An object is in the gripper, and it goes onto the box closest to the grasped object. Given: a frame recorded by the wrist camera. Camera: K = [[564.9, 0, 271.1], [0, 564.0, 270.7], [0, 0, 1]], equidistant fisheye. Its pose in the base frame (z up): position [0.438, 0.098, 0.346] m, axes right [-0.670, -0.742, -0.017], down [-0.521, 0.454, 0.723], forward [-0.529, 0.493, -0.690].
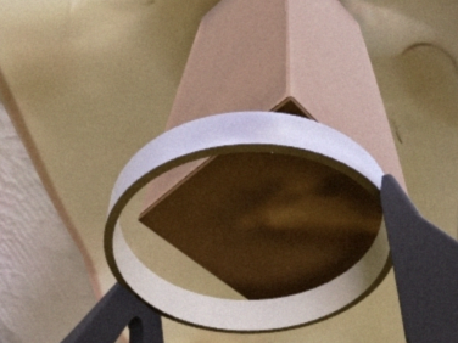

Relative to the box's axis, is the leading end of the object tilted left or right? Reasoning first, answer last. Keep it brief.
Leading end at (251,225)
10 mm back along its center line: (251,253)
If it were straight, that would be at (249,250)
The difference has a component of 2.2 px right
At about 3.68 px/mm, that's 2.2 / 3.68 = 0.6 mm
Its back end leans asin(0.6 / 10) = 3° that way, so its leading end points left
Answer: left

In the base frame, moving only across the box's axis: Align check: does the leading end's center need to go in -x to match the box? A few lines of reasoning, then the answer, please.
Move right ≈ 8.0 mm, along [-0.70, -0.72, 0.00]
Move away from the camera ≈ 7.4 mm, along [-0.72, 0.70, 0.00]
x: 8.0 × -0.7 + 7.4 × -0.72 = -10.9 mm
Answer: yes

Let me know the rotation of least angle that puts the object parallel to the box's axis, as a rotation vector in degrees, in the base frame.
[2, 7, 0]

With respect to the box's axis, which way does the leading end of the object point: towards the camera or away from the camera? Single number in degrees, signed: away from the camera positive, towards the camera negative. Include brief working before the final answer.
If it were straight, the object would be seen about 42° from end-on
It's seen about 48° from end-on
Its back end leans 48 - 42 = 6° away from the camera, so its leading end points towards the camera
Answer: -6

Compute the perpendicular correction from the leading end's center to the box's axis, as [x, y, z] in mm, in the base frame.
[-10.9, -0.6, 0.0]

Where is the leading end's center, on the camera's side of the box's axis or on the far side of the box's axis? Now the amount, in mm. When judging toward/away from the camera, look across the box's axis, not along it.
camera's side, 7.4 mm

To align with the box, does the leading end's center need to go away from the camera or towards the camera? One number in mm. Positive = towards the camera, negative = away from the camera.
-7.4

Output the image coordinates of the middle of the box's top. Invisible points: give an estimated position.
(278,225)

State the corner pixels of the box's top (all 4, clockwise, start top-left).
(136,220), (290,97), (419,231), (269,316)

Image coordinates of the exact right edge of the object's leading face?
(389,225)

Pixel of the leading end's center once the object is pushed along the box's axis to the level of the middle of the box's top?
(252,205)

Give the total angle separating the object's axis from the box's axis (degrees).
7°
